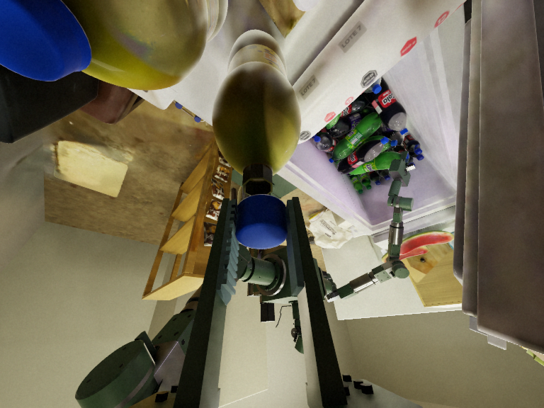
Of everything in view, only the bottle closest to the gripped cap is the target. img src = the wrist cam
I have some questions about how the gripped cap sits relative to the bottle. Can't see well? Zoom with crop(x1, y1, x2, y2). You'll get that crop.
crop(180, 110, 340, 270)
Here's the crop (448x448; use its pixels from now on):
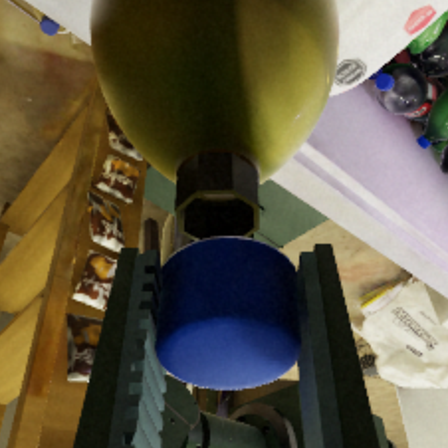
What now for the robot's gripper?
Tilt the gripped cap's back end 6 degrees away from the viewer, pivoting on its leading end. Shift the gripped cap 3 mm to the left and 13 mm away from the viewer. Then slide it straight on.
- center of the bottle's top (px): (217, 219)
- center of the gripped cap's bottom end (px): (228, 286)
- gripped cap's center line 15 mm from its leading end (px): (228, 343)
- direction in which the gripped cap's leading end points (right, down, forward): [-0.04, -0.73, 0.68]
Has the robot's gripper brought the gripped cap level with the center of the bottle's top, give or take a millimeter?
no
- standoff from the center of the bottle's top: 32 mm
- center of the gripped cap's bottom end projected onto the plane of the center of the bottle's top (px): (227, 186)
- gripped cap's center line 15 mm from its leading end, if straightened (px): (230, 347)
